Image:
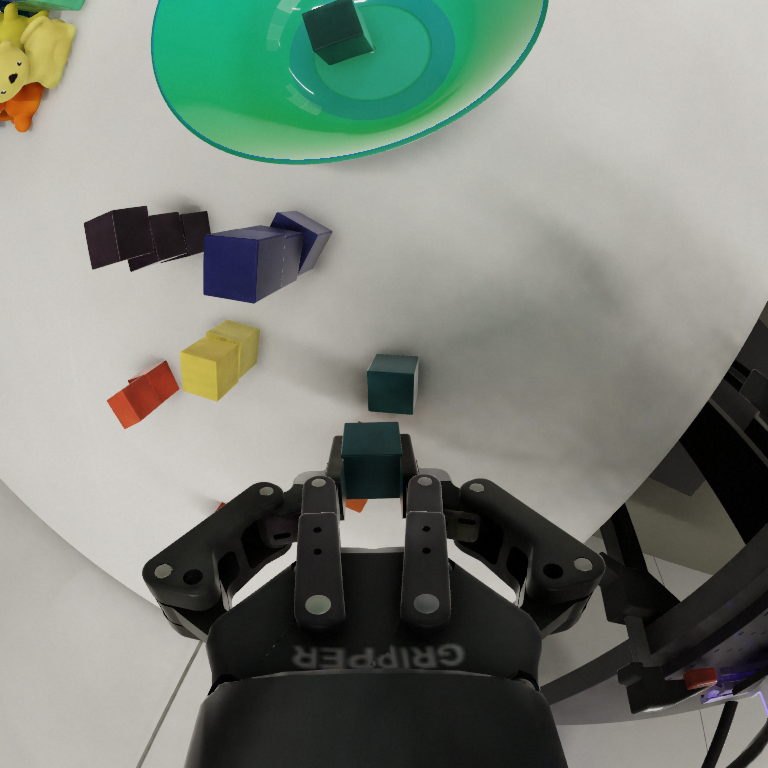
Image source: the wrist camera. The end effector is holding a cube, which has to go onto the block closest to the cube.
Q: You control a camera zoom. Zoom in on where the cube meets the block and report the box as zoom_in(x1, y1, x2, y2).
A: zoom_in(280, 280, 480, 480)
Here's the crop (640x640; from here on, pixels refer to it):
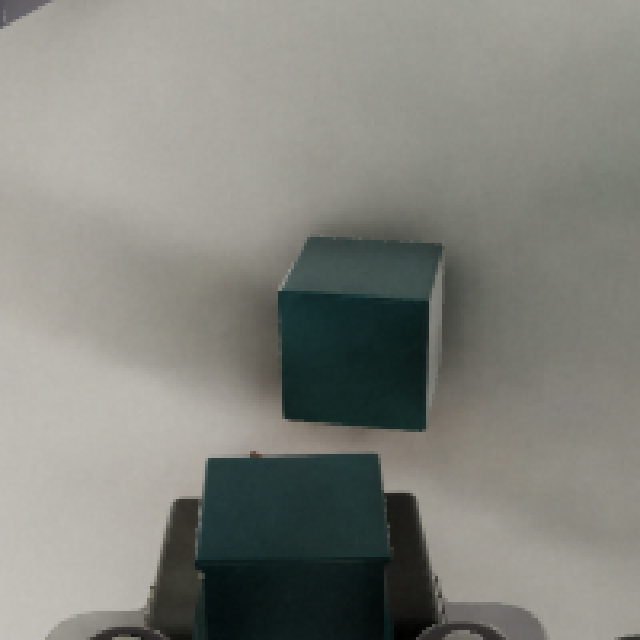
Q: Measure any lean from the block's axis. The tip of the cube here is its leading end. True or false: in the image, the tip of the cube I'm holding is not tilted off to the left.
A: False
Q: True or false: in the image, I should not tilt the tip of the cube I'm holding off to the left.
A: True
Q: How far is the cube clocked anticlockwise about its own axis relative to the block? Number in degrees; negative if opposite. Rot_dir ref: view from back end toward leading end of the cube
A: 0
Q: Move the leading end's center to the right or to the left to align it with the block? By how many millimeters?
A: right, 0.3 mm
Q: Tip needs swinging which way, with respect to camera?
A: Toward the camera.
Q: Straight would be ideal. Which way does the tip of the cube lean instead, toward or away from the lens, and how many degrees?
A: Away from the lens, 4°
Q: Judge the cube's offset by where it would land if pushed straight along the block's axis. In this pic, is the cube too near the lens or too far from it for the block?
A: Too far
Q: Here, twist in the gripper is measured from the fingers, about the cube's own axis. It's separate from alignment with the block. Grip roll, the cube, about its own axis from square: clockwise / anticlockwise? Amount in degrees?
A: anticlockwise, 1°
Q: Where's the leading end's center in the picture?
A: (294, 524)
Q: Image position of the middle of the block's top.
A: (352, 364)
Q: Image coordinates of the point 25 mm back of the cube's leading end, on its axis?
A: (296, 632)
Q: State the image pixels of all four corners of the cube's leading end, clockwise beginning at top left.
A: (204, 454), (379, 450), (378, 587), (216, 592)
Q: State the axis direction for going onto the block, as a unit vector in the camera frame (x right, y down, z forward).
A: [0.18, -0.45, 0.88]
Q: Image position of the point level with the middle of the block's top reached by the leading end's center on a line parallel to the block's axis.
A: (334, 410)
